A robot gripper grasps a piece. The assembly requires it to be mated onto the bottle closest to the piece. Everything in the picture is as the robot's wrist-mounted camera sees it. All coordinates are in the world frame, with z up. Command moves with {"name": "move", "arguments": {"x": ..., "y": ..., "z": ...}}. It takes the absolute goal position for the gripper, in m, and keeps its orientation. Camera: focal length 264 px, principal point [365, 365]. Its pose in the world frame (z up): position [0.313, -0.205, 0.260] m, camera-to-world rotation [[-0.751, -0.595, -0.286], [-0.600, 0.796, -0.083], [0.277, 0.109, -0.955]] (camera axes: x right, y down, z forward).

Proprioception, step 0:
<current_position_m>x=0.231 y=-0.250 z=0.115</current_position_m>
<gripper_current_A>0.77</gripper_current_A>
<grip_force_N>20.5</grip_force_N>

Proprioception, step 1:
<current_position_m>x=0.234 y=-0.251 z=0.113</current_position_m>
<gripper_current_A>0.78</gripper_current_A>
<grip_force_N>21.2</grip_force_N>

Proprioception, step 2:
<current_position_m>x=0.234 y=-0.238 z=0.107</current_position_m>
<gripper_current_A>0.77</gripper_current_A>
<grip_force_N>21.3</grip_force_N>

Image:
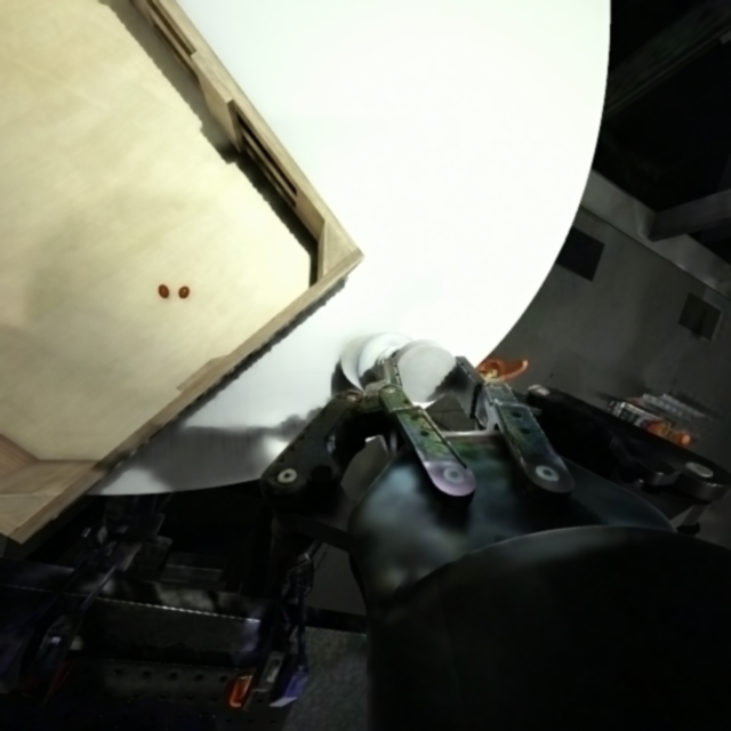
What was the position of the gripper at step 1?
x=0.234 y=-0.251 z=0.113
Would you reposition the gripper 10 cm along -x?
{"name": "move", "arguments": {"x": 0.134, "y": -0.238, "z": 0.107}}
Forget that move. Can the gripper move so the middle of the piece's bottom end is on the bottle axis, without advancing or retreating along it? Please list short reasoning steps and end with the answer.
Now at x=0.234 y=-0.238 z=0.107
Move by x=0.002 y=0.007 z=0.000
x: 0.234 + 0.002 = 0.236
y: -0.238 + 0.007 = -0.231
z: 0.107 + 0.000 = 0.107
Answer: {"name": "move", "arguments": {"x": 0.236, "y": -0.231, "z": 0.107}}
